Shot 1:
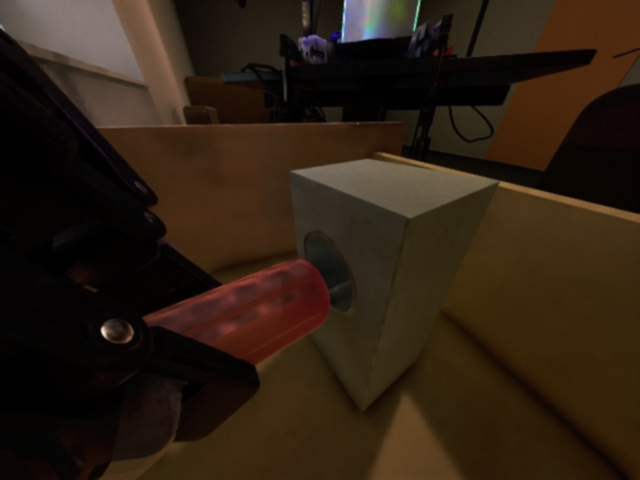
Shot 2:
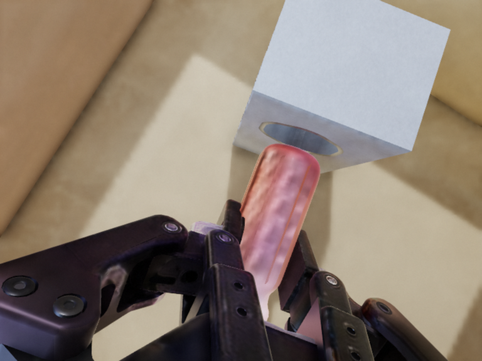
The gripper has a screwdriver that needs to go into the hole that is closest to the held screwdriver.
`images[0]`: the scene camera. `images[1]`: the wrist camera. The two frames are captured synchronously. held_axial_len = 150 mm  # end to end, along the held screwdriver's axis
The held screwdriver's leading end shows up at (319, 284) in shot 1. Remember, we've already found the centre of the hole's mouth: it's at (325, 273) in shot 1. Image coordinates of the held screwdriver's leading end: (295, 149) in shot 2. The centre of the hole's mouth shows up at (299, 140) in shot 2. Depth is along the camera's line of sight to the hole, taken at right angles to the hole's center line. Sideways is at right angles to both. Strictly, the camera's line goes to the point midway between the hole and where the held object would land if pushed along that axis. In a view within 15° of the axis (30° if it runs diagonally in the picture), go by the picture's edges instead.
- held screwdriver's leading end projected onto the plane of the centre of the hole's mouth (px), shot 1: (326, 280)
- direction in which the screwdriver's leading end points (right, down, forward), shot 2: [0.36, -0.93, 0.07]
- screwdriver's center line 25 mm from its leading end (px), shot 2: (276, 200)
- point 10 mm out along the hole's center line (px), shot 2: (292, 161)
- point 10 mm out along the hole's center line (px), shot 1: (305, 283)
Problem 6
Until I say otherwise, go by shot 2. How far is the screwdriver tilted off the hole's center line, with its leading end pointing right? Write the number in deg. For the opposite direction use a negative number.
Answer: 1
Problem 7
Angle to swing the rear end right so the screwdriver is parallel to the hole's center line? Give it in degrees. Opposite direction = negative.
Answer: 1
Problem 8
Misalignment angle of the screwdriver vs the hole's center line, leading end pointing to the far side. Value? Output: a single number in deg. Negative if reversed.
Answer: -1
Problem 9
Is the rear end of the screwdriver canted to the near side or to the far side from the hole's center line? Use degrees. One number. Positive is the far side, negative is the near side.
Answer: 1
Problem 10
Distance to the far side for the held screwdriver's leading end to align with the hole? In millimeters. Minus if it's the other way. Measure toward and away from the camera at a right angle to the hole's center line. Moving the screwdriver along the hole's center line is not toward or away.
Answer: -3.9
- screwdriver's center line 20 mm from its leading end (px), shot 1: (275, 305)
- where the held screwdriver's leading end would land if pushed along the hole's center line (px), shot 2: (298, 141)
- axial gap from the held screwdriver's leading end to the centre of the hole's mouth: 3.4 mm
